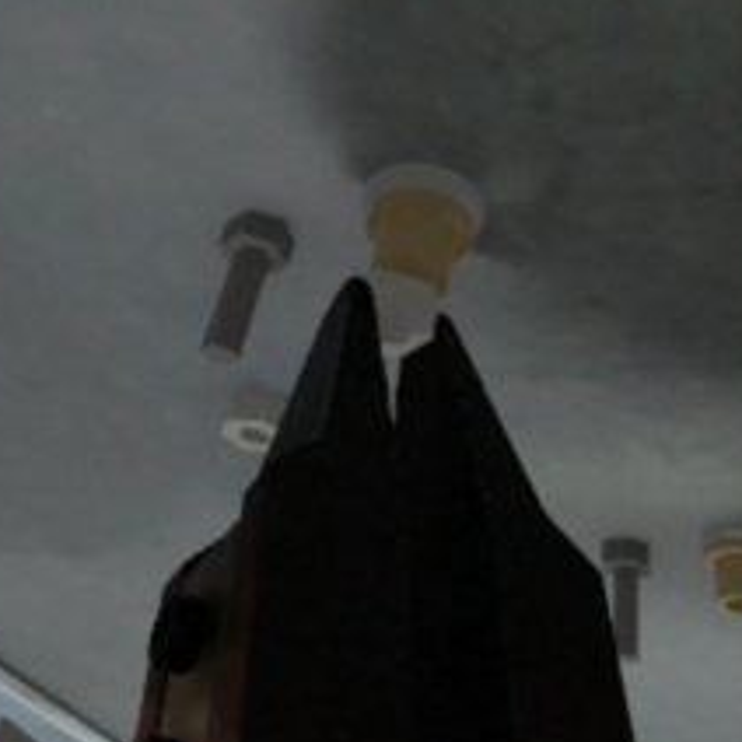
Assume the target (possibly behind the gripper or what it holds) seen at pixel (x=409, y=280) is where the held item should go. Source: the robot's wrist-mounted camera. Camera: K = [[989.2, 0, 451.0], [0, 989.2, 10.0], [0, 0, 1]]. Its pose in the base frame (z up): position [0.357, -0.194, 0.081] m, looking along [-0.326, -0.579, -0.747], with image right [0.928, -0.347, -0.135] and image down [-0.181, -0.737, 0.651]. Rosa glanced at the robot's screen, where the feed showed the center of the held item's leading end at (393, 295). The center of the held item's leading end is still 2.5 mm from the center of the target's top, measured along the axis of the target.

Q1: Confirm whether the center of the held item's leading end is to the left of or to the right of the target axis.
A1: Left
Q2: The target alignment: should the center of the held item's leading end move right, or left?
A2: Right
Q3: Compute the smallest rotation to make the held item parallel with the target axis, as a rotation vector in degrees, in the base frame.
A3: [-5, 2, 0]
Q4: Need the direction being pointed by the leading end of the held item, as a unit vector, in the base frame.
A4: [0.04, 0.09, -1.00]
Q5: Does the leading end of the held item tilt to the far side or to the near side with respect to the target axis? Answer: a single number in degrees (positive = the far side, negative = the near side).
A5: -6
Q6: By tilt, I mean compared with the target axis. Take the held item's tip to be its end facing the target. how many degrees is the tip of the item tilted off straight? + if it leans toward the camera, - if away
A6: +6°
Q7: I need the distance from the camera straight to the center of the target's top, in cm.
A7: 12.7 cm
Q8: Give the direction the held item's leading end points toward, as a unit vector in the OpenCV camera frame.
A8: [0.14, -0.72, 0.68]
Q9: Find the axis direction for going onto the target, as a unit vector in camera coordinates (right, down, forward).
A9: [0.14, -0.65, 0.75]
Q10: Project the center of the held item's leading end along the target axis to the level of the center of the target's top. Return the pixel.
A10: (396, 277)
